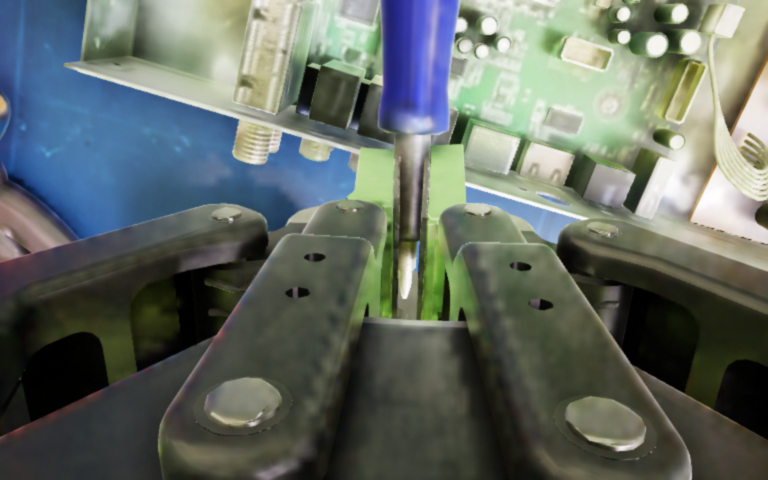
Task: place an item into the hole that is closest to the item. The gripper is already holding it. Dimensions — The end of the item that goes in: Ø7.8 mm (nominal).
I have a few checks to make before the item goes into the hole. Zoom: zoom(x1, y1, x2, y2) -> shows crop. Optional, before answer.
zoom(330, 180, 540, 390)
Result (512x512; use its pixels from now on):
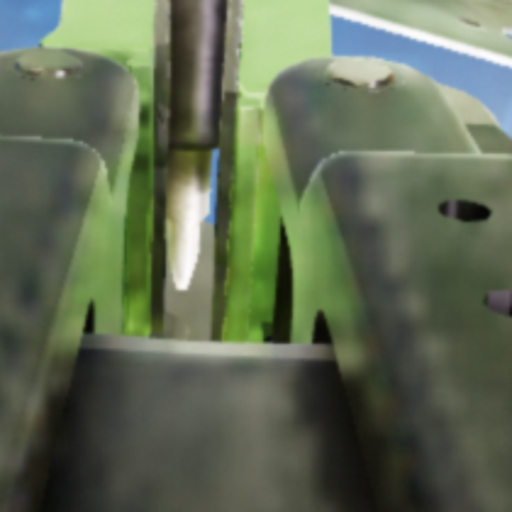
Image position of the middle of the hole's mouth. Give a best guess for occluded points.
(140, 329)
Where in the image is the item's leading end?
(181, 287)
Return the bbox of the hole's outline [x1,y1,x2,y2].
[91, 307, 188, 352]
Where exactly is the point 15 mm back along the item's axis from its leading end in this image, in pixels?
(189, 133)
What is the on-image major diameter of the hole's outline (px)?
97
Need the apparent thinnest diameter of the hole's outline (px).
44
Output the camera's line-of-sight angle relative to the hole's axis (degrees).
63
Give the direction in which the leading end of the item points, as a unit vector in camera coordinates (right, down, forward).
[-0.04, 0.97, 0.22]
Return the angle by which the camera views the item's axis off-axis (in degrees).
72
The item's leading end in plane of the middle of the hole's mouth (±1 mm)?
no
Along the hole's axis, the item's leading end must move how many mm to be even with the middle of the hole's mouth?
5.0 mm
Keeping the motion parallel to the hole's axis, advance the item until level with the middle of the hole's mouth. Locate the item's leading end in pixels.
(179, 334)
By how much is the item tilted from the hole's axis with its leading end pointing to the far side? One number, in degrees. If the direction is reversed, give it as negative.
-7
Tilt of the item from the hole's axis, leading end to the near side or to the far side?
near side
